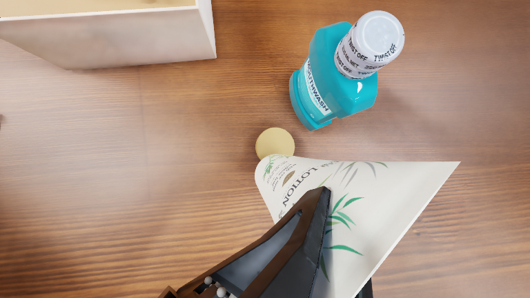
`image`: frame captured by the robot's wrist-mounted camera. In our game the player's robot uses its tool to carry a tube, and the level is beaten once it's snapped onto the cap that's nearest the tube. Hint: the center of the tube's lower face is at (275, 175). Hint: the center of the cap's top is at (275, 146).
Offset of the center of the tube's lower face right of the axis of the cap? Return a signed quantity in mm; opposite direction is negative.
-2.1
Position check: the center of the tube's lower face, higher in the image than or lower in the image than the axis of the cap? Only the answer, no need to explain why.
lower
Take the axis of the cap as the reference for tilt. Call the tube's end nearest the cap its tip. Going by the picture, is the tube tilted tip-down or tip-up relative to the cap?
tip-up
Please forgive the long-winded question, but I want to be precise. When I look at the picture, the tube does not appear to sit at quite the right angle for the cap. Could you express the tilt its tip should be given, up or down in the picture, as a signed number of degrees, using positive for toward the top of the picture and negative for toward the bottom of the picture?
-3.6°
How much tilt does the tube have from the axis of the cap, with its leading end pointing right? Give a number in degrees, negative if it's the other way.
-4.6
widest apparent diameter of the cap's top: 39 px
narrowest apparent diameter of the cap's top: 39 px
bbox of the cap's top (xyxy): [256, 127, 295, 166]
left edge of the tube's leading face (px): (254, 175)
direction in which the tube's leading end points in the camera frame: [-0.16, -0.02, 0.99]
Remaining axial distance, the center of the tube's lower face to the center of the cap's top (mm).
Can't tell exactly from nearly end-on: about 9 to 38 mm. A side view would settle it.
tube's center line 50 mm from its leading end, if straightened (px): (282, 179)
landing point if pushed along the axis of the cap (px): (274, 174)
